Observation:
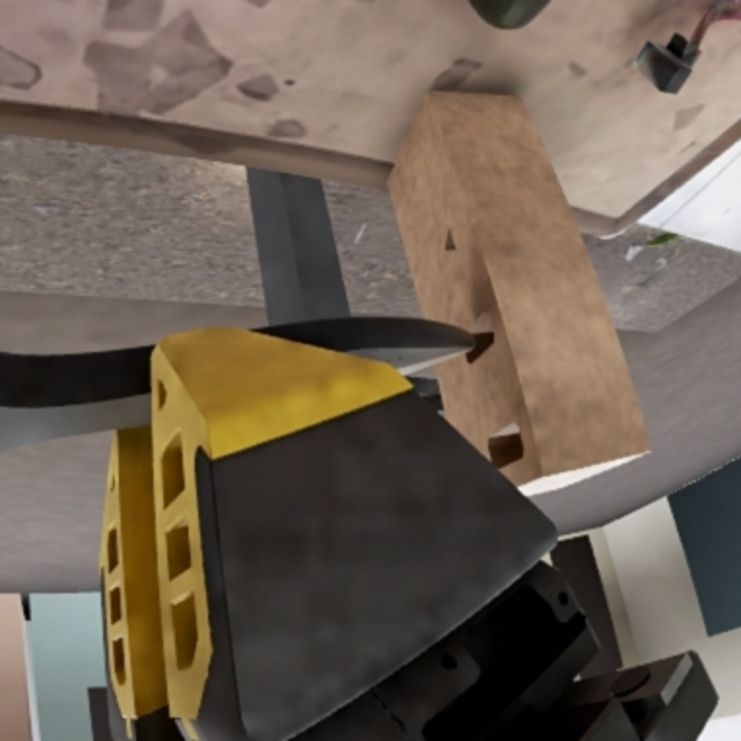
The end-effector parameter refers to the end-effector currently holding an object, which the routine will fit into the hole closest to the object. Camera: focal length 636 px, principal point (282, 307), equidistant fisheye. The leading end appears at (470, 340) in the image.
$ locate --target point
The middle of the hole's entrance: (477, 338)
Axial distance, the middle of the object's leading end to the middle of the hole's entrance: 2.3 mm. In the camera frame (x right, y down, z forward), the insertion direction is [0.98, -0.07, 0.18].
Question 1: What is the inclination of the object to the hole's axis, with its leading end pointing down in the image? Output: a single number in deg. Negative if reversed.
-2
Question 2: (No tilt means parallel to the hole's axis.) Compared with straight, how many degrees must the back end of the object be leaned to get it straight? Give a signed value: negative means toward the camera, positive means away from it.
+23°
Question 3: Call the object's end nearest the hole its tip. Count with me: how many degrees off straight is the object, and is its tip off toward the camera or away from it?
23 degrees, away from the camera.
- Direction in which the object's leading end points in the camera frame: [0.83, -0.07, 0.55]
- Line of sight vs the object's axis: 40°
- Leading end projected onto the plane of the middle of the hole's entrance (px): (477, 339)
